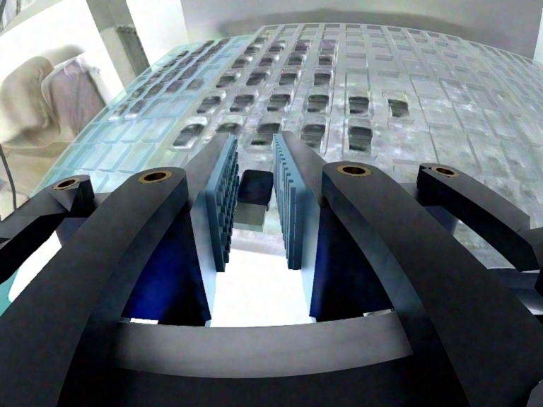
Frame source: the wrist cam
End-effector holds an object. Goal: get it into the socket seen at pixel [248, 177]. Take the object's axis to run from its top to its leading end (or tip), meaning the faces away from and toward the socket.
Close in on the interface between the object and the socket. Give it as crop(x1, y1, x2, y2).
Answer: crop(180, 100, 390, 310)
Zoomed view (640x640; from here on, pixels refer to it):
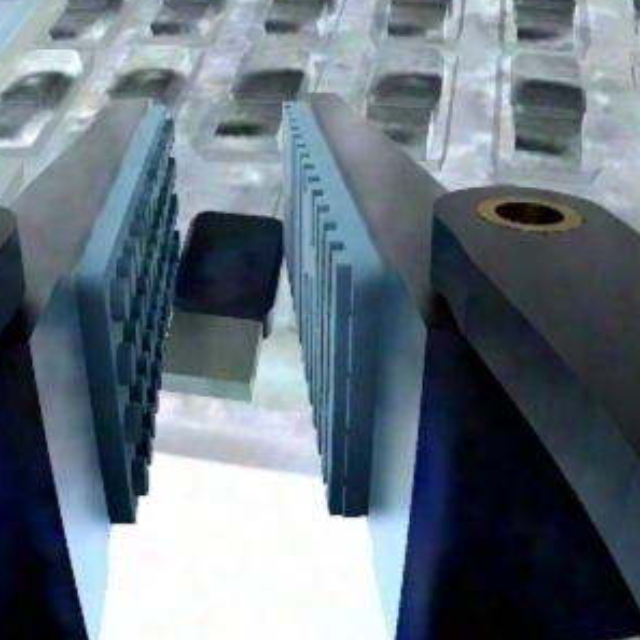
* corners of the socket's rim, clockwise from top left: [184, 162], [288, 166], [236, 322], [119, 310]
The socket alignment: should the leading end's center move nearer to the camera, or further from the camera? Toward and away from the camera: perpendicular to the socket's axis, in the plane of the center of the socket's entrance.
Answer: further
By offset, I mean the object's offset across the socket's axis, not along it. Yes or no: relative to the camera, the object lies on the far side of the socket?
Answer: No
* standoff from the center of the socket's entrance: 5.4 mm
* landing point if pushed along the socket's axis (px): [233, 339]
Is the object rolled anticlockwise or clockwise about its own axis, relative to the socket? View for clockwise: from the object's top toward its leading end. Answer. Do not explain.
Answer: anticlockwise
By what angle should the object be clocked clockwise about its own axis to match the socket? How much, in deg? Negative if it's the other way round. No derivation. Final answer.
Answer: 5
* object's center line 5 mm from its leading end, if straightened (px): [218, 294]
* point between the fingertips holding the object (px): [229, 184]
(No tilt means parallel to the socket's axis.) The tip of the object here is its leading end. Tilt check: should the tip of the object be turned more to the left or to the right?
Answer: right
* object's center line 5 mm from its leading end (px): [224, 294]
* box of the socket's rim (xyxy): [119, 162, 288, 322]
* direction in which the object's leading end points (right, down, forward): [-0.01, 0.62, 0.79]
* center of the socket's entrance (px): [207, 233]
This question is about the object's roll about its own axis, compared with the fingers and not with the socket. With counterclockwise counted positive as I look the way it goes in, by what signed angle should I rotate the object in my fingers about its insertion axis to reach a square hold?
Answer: 11°
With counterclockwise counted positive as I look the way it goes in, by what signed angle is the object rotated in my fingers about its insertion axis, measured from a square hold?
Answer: -11°
